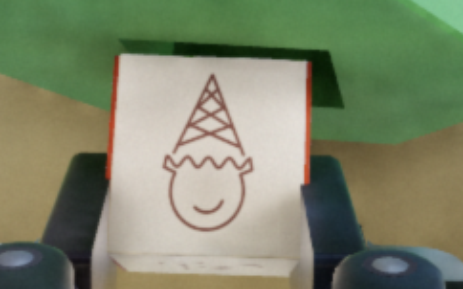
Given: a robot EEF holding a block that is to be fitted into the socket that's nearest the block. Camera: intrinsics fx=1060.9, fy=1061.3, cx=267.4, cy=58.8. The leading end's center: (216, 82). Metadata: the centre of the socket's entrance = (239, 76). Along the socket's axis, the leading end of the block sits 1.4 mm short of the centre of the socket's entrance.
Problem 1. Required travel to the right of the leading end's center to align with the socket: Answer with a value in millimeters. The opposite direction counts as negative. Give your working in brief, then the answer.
Leading end at (216, 82), socket at (239, 76)
Gap along the axis ≈ 1.4 mm
Pushed straight in, it lands at (217, 73)
Its miss has a component of 22.6 px to the left
Scale that way ≈ 6.55 px/mm
Offset = 22.6 / 6.55 = 3.5 mm
So: +3.5
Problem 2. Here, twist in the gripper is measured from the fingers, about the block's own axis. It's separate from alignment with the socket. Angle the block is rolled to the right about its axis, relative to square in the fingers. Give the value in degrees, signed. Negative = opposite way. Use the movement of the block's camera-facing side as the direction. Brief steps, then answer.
Across its leading end, its midline runs from (125, 79) to (306, 85)
Square in the fingers, that would run from (125, 78) to (306, 86)
So it's rolled about 2° to the left
So: -2
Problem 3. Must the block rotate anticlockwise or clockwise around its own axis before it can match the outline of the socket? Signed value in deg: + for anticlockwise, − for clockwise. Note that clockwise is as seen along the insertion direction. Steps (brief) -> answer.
Across its leading end, its midline runs from (125, 79) to (306, 85)
Matched to the socket, that would run from (128, 83) to (306, 81)
So it's rolled about 9° clockwise
So: +9
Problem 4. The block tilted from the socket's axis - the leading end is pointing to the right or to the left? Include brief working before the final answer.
Leading end at (216, 82)
20 mm back along its center line: (210, 213)
If it were straight, that would be at (200, 212)
The difference has a component of 9.9 px to the right
At about 6.81 px/mm, that's 9.9 / 6.81 = 1.5 mm
Its tail end leans asin(1.5 / 20) = 4° that way, so its leading end points to the left
So: left
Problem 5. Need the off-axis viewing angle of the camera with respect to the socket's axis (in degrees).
74
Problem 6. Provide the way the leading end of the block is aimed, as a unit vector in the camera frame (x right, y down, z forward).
[0.03, -0.96, 0.28]
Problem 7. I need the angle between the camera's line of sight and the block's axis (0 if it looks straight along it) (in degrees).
75
